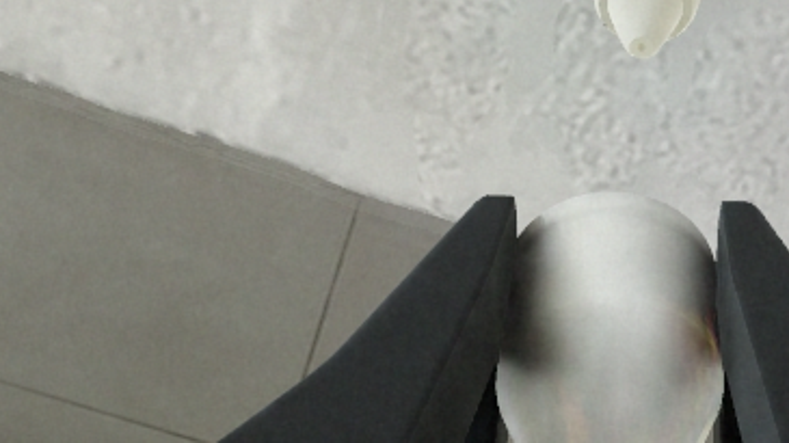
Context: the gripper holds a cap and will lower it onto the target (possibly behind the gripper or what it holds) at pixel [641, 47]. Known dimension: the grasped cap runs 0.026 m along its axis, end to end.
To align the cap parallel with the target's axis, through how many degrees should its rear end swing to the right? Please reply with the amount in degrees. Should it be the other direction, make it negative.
-5
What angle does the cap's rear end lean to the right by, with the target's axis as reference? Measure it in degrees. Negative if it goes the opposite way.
5
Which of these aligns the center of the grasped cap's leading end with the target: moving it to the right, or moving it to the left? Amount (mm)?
0 mm
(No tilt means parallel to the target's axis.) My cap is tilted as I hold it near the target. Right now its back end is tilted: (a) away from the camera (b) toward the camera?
b
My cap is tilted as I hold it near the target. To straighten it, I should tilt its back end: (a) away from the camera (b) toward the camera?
a
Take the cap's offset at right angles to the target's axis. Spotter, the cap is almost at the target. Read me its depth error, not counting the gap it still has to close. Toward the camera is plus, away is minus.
-2 mm
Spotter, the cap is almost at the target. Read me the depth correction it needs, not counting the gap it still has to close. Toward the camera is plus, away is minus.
+2 mm
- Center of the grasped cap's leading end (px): (611, 278)
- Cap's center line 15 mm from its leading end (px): (610, 393)
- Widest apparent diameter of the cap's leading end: 212 px
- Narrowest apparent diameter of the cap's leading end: 172 px
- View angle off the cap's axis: 37 deg
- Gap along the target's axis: 36 mm
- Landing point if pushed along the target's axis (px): (642, 64)
